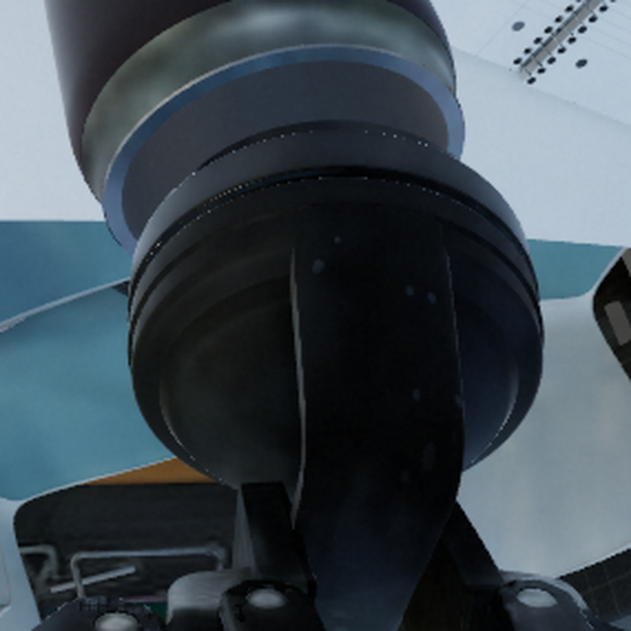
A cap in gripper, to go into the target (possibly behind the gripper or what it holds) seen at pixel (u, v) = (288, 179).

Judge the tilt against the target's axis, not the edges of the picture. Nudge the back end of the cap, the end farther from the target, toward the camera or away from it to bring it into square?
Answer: Away from it

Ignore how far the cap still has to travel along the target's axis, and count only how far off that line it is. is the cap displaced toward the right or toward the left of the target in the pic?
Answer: toward the right

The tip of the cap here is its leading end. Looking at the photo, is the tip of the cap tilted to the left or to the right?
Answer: To the right.

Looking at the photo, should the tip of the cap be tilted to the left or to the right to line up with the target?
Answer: To the left.
